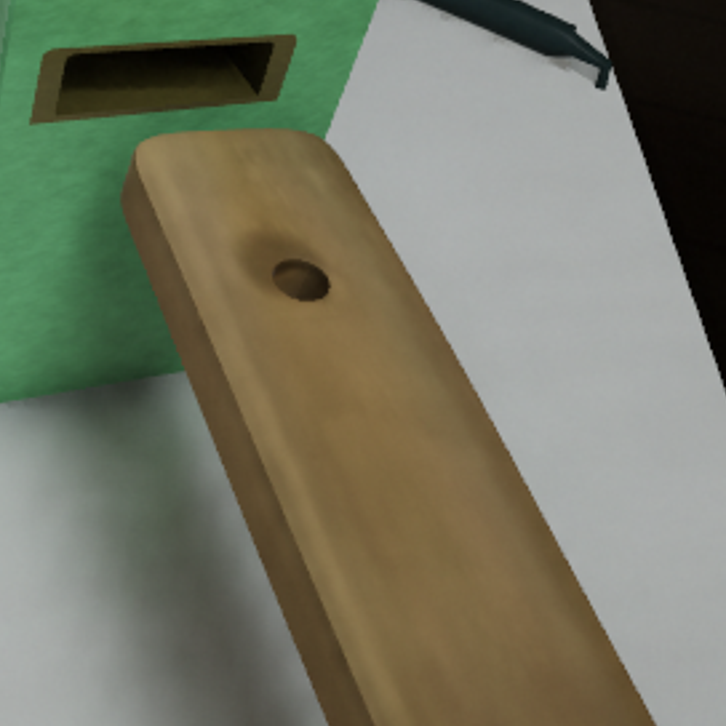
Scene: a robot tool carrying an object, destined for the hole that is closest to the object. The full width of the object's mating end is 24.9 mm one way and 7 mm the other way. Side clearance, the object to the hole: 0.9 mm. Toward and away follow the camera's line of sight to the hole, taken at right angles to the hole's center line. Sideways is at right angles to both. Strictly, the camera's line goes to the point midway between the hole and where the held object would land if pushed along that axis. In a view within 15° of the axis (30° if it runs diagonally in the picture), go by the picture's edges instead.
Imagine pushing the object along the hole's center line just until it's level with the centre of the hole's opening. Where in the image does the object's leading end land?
[184, 98]

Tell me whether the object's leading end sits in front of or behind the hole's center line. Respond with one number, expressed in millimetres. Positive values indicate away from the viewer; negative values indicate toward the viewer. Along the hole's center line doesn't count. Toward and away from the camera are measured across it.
5

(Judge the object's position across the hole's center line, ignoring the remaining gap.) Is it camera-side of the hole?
No.

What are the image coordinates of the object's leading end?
[216, 147]

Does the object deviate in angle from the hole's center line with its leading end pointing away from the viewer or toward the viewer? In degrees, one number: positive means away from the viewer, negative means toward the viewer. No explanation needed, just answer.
-1.0

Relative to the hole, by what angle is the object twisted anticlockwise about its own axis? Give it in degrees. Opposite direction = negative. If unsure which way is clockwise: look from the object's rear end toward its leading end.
0.8

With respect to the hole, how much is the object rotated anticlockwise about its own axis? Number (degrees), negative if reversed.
0.8

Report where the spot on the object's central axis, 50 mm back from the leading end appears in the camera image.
[410, 549]

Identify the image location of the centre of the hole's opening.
[167, 76]

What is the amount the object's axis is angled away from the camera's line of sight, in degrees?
50.9 deg

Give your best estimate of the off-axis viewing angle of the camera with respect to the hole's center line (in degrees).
45.8 deg
